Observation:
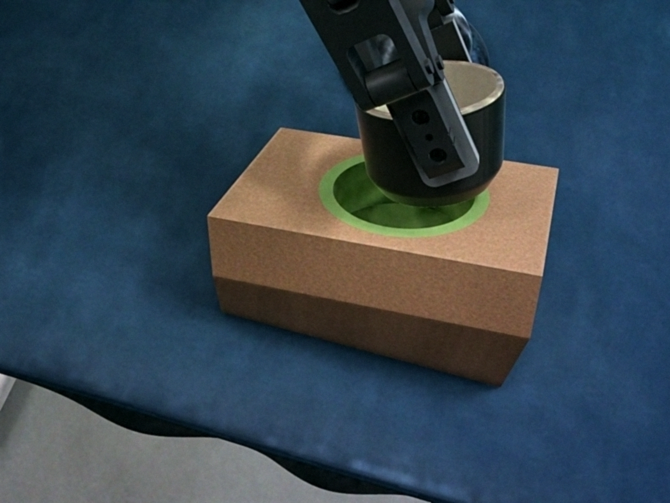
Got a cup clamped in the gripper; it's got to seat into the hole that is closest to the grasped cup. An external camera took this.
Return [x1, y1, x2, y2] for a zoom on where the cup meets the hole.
[290, 0, 610, 320]
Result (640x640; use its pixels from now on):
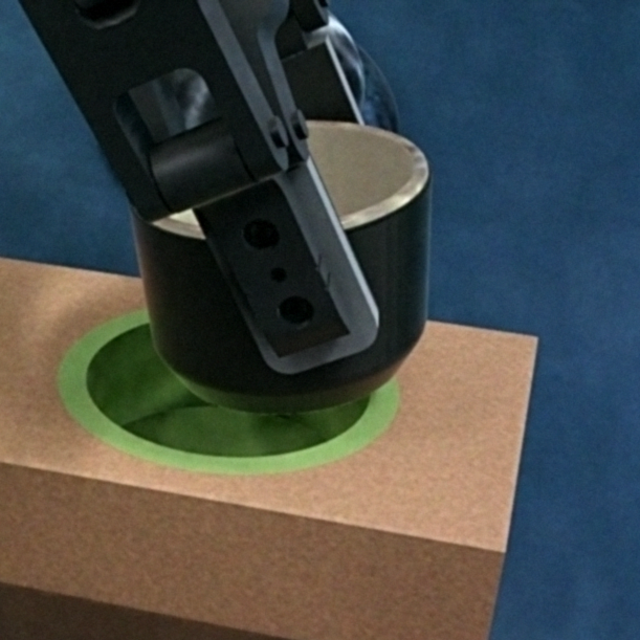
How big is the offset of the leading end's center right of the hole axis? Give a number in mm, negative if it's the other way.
+13
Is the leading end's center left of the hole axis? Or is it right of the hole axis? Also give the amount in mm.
right, 13 mm
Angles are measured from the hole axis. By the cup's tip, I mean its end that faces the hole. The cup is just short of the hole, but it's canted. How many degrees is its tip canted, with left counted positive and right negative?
-8°
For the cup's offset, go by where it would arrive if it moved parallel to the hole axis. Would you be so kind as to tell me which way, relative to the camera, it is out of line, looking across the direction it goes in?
Toward the camera
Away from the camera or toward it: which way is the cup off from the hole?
toward
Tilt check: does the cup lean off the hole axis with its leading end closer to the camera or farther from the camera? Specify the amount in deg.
closer, 1°
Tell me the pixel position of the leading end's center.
(290, 359)
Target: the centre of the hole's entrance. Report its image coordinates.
(227, 380)
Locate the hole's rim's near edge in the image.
(218, 456)
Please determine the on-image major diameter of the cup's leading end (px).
232 px
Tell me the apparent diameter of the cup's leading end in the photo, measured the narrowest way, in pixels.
109 px
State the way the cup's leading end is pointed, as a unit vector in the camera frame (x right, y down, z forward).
[0.13, 0.83, 0.54]
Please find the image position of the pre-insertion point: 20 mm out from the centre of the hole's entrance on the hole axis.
(233, 297)
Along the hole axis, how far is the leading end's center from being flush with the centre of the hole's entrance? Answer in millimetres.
7 mm
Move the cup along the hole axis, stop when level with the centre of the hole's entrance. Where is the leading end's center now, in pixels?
(287, 387)
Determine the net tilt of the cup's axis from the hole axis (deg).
8°
